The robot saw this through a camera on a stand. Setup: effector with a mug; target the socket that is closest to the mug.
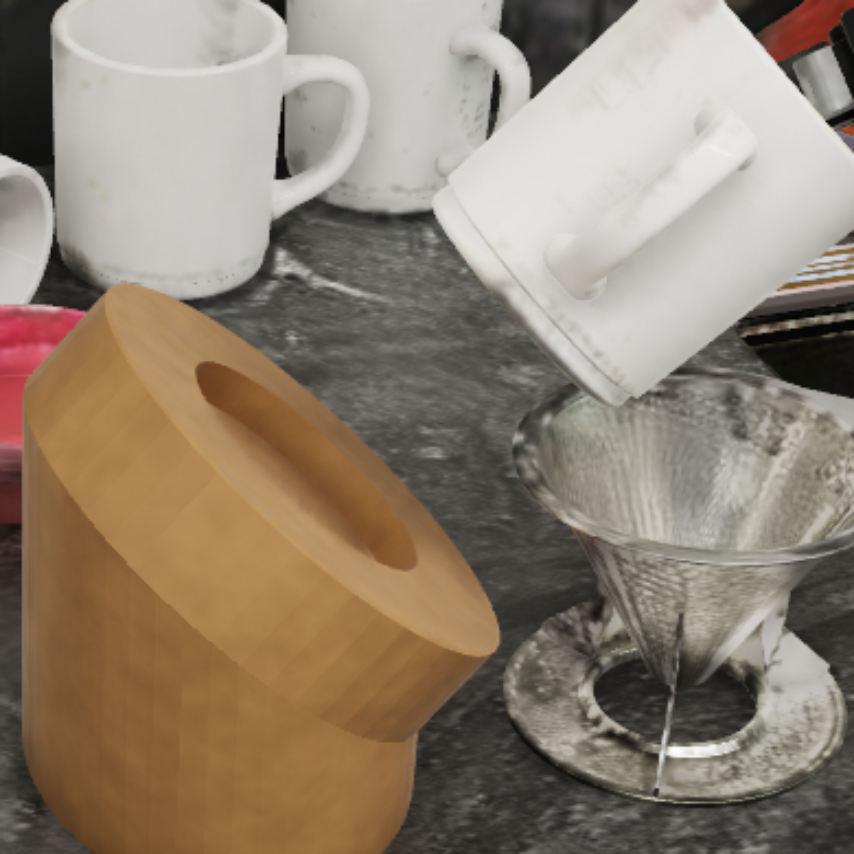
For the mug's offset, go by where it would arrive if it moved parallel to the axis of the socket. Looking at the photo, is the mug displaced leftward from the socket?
No
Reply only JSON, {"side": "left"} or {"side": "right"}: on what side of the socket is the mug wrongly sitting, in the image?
{"side": "right"}
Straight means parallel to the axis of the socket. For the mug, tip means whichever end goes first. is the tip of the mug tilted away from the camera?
no
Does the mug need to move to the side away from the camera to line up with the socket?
Yes
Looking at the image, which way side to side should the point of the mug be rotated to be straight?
Right
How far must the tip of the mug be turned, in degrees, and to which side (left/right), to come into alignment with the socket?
6 degrees, right
